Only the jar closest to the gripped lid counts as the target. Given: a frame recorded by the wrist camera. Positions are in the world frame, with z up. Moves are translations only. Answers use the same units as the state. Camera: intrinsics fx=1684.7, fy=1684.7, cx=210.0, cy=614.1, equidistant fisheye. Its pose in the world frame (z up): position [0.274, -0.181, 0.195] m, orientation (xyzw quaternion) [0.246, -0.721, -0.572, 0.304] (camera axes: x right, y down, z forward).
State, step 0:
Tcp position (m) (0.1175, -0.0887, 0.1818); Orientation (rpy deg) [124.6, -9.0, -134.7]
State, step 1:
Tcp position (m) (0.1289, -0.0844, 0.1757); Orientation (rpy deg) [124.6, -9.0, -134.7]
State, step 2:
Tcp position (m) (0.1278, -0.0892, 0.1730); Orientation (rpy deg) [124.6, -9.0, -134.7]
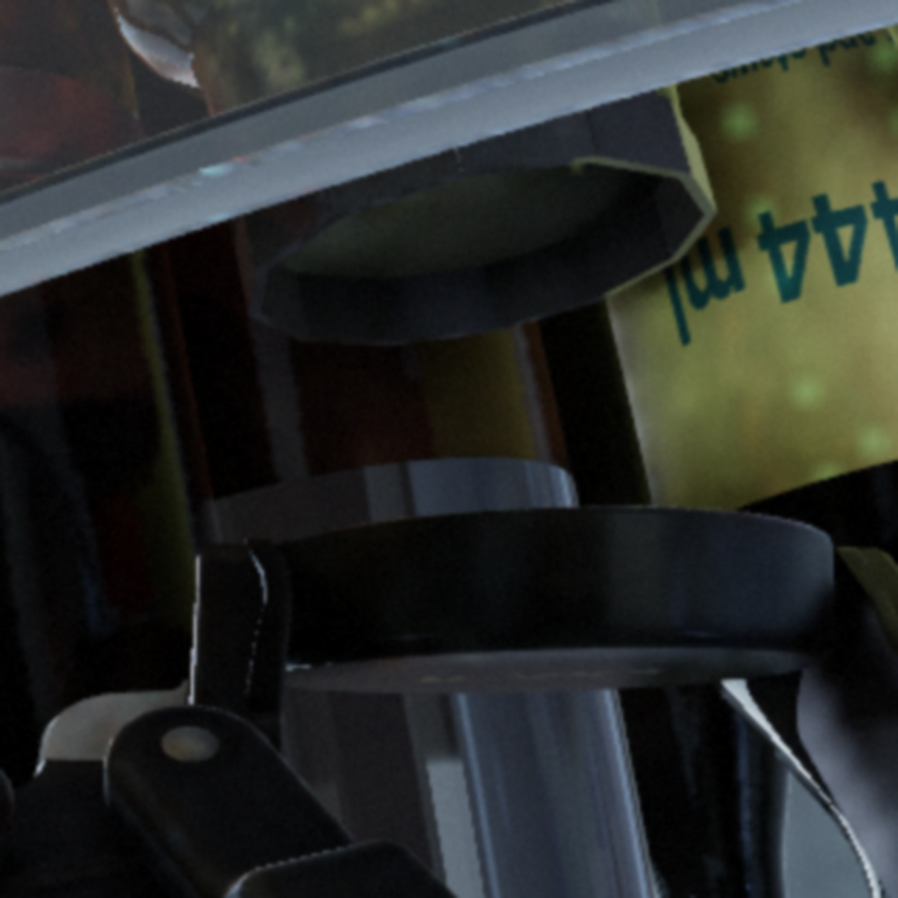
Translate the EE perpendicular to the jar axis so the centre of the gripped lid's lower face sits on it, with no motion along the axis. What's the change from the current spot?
(-0.0047, 0.0027, 0.0000)

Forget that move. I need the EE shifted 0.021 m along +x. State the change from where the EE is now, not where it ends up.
(0.0210, 0.0000, 0.0000)

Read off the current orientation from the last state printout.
[124.6, -9.0, -134.7]
